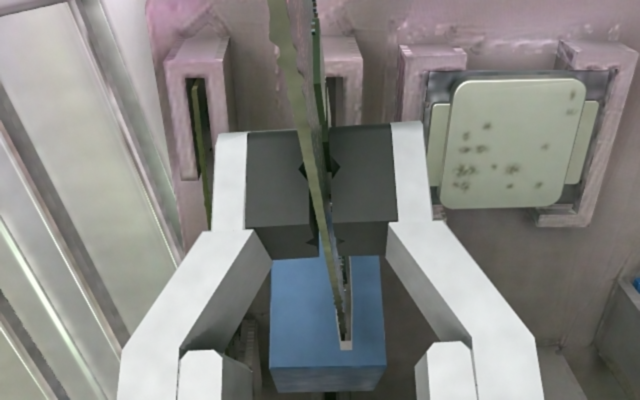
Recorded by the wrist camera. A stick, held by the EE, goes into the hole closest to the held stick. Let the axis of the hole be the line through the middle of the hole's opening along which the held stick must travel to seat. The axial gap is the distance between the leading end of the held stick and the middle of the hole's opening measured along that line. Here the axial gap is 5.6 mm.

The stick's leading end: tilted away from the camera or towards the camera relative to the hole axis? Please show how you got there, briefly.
If it were straight, the stick would be seen about 19° from end-on
It's seen about 18° from end-on
Its tail end leans 19 - 18 = 1° towards the camera, so its leading end points away from the camera
Answer: away
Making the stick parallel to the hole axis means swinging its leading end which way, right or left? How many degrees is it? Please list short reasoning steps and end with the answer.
Leading end at [342, 277]
50 mm back along its center line: [329, 196]
If it were straight, that would be at [353, 192]
The difference has a component of 22.8 px left
At about 5.15 px/mm, that's 22.8 / 5.15 = 4.4 mm
Its tail end leans asin(4.4 / 50) = 5° that way, so its leading end points right
Answer: left, 5 deg
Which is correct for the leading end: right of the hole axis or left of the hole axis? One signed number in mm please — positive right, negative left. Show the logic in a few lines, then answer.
Leading end at [342, 277], hole at [343, 284]
Gap along the axis ≈ 5.6 mm
Pushed straight in, it lands at [341, 284]
Its miss has a component of 1.9 px left
Scale that way ≈ 3.56 px/mm
Offset = 1.9 / 3.56 = 0.5 mm
Answer: -0.5
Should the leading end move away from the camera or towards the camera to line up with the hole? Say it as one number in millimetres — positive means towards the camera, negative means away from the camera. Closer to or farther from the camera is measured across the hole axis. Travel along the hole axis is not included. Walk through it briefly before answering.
Leading end at [342, 277], hole at [343, 284]
Gap along the axis ≈ 5.6 mm
Pushed straight in, it lands at [341, 284]
Its miss has a component of 0.5 px away from the camera
Scale that way ≈ 3.4 px/mm
Offset = 0.5 / 3.4 = 0.1 mm
Answer: 0.1
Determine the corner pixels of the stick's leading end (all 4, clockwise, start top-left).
[338, 226], [342, 226], [346, 333], [341, 333]
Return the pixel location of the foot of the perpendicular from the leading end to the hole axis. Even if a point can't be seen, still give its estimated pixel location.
[344, 278]
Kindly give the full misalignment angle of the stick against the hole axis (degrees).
5 deg
